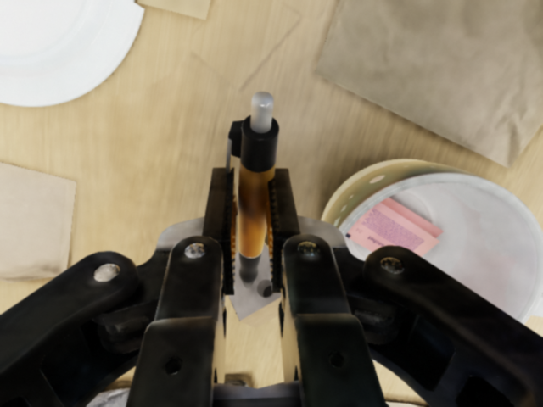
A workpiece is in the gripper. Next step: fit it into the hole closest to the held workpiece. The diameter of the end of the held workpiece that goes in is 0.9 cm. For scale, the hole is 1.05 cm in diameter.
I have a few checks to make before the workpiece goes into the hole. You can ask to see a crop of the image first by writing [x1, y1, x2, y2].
[190, 220, 290, 320]
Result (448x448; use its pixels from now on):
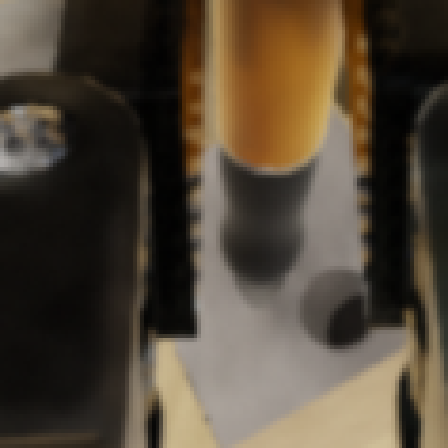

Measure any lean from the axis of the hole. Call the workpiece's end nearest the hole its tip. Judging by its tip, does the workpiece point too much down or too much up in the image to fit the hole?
down

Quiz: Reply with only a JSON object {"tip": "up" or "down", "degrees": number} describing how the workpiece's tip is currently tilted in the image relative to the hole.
{"tip": "down", "degrees": 8.1}

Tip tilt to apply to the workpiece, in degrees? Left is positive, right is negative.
-15.5°

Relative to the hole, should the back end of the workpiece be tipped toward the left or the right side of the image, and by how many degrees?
Toward the left side, 15.5 degrees

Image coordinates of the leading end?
(257, 299)

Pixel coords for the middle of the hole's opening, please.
(338, 307)

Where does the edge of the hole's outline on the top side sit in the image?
(338, 267)

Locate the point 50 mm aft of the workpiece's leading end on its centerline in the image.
(270, 133)

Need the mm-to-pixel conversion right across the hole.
7.5

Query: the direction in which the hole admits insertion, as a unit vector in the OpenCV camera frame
[0.19, 0.41, 0.89]

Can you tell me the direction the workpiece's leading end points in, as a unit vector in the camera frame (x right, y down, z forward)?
[-0.08, 0.54, 0.84]

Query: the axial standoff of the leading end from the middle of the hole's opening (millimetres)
4.1 mm

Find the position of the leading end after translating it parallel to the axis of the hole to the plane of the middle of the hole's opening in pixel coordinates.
(264, 306)

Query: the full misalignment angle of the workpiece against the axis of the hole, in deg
17.6 degrees
